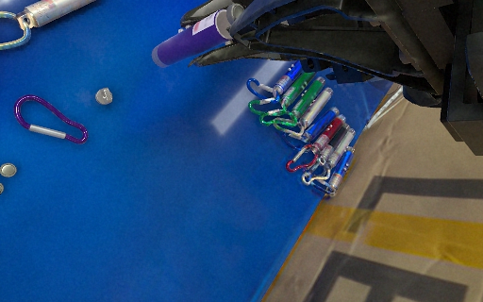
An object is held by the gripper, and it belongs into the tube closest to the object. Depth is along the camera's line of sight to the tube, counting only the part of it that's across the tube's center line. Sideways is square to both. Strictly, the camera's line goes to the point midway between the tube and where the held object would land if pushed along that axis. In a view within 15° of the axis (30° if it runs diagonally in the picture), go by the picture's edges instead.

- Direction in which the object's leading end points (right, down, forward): [-0.71, -0.02, 0.71]

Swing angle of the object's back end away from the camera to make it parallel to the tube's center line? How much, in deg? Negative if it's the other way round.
-4

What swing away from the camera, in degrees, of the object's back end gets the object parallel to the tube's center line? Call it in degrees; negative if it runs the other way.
-4
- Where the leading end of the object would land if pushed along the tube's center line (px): (224, 21)
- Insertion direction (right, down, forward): [-0.63, 0.02, 0.78]
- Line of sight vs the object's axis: 47°
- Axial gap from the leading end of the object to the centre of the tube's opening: 6.7 mm
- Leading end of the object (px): (233, 16)

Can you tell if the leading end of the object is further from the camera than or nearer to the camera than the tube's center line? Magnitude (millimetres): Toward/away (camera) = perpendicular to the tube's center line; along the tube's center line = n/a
0.7 mm nearer

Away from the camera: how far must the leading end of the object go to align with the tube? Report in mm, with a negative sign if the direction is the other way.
+0.7
